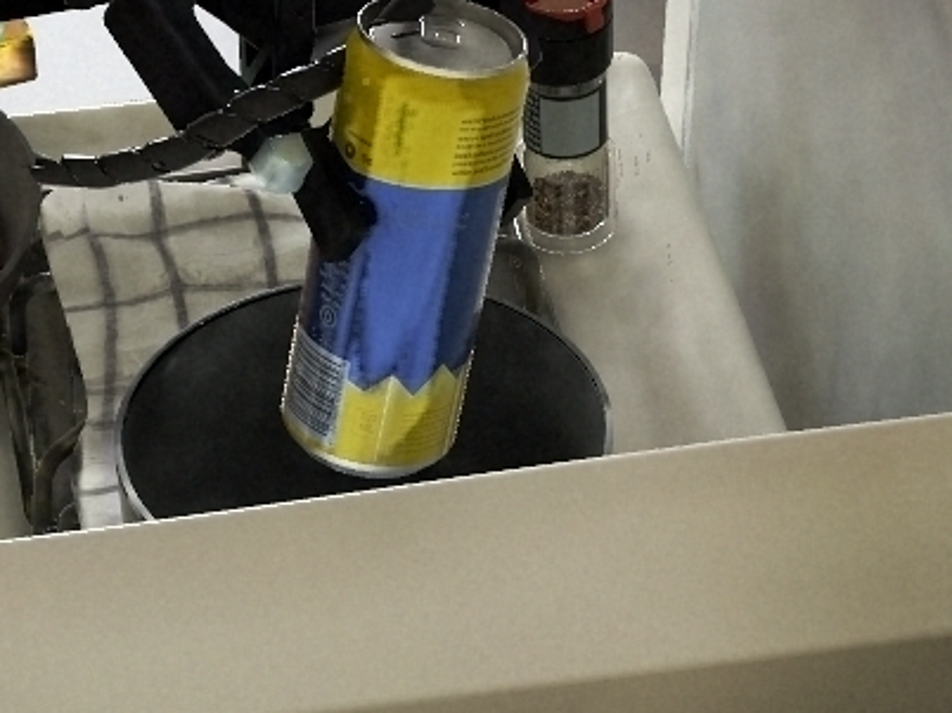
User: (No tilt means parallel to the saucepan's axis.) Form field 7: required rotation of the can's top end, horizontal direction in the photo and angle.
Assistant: Left, 10°
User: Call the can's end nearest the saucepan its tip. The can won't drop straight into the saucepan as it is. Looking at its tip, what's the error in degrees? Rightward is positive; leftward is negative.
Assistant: -10°
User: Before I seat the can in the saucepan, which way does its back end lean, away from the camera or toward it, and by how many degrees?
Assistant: Away from the camera, by 9 degrees.
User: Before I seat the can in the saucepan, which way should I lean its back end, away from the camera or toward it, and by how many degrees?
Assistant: Toward the camera, by 9 degrees.
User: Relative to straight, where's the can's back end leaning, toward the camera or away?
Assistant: It's leaning away from the camera.
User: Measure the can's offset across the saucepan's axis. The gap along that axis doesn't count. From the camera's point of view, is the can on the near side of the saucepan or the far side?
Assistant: The near side.
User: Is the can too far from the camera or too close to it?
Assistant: Too close to the camera, by 12.3 mm.
